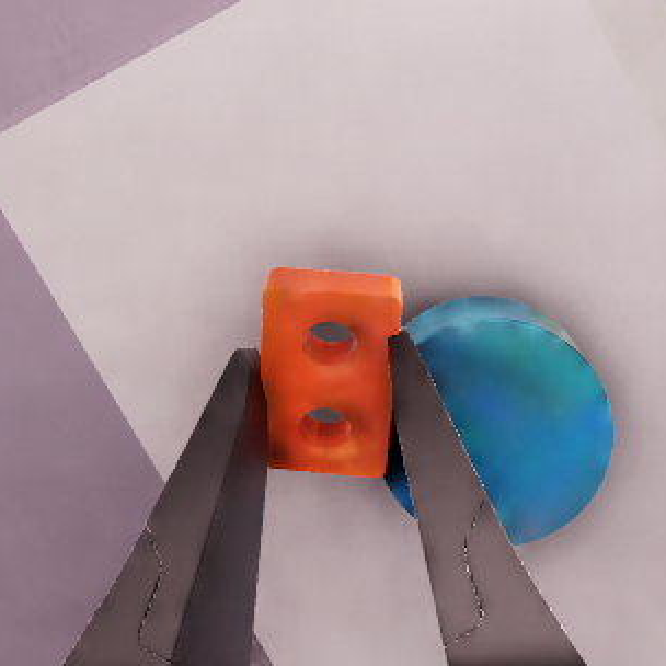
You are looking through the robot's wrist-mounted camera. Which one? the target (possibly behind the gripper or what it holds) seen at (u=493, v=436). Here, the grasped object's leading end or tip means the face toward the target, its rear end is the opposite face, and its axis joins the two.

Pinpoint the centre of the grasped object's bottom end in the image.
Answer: [328, 362]

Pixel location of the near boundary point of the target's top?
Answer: [476, 319]

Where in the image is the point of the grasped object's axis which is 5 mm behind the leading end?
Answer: [327, 380]

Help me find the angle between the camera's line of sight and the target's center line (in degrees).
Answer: 31.6 degrees

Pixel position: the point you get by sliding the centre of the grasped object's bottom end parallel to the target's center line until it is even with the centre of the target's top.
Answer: [330, 341]

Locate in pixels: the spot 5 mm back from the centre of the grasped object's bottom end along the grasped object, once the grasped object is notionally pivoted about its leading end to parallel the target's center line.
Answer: [327, 374]

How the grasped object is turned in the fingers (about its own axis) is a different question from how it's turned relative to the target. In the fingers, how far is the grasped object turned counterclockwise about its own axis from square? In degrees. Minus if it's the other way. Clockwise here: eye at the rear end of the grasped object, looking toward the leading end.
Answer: -12.7

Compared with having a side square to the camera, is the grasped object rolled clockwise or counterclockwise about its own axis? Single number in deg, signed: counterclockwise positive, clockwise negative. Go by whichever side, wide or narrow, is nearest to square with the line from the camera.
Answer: 1.7

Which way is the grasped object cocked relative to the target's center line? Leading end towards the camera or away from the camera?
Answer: towards

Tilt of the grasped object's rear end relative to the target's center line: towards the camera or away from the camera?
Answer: away

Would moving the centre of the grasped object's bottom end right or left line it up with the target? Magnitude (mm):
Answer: right, 31.6 mm

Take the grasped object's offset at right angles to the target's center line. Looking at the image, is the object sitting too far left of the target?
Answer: Yes

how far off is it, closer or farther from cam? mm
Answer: closer, 25.4 mm

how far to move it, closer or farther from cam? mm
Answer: farther, 25.4 mm

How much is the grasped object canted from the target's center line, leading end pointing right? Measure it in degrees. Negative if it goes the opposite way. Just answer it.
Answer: 3.6

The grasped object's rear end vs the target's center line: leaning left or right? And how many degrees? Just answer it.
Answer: left, 3.6 degrees
